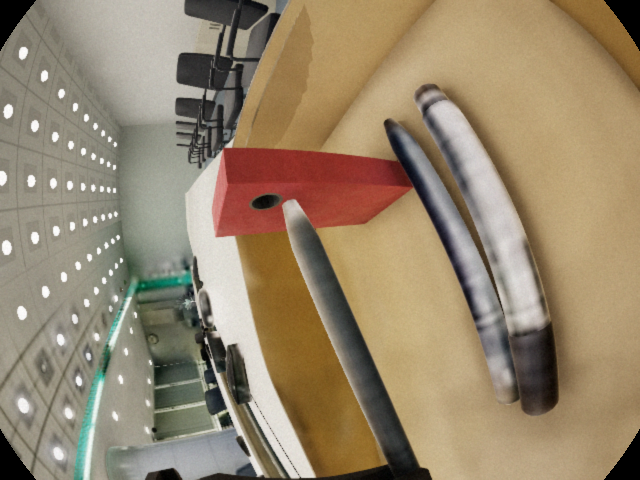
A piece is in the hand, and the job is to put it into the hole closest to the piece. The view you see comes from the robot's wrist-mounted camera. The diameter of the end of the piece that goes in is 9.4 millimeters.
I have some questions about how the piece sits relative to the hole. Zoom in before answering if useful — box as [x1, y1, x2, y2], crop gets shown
[220, 160, 360, 300]
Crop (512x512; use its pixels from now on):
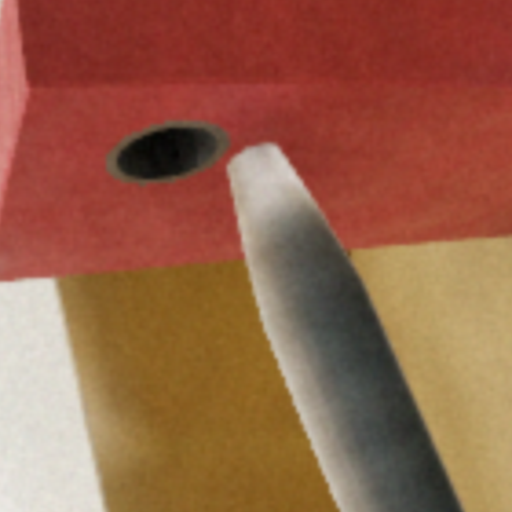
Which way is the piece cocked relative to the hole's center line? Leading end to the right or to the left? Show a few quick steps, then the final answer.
Leading end at (253, 159)
30 mm back along its center line: (364, 423)
If it were straight, that would be at (327, 435)
The difference has a component of 39.2 px to the right
At about 10.43 px/mm, that's 39.2 / 10.43 = 3.8 mm
Its back end leans asin(3.8 / 30) = 7° that way, so its leading end points to the left
So: Left
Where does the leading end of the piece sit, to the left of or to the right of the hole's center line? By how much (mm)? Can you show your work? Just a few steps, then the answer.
Leading end at (253, 159), hole at (167, 154)
Gap along the axis ≈ 3.3 mm
Pushed straight in, it lands at (246, 132)
Its miss has a component of 81.6 px to the right
Scale that way ≈ 9.39 px/mm
Offset = 81.6 / 9.39 = 8.7 mm
So: Right, 8.7 mm
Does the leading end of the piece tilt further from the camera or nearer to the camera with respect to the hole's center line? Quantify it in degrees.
0°
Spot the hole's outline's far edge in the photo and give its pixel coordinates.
(174, 176)
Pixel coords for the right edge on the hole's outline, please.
(218, 141)
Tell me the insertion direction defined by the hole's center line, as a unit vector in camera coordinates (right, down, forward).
[-0.27, -0.92, 0.28]
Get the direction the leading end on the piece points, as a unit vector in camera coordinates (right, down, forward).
[-0.39, -0.88, 0.26]
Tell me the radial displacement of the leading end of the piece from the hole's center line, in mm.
8.7 mm
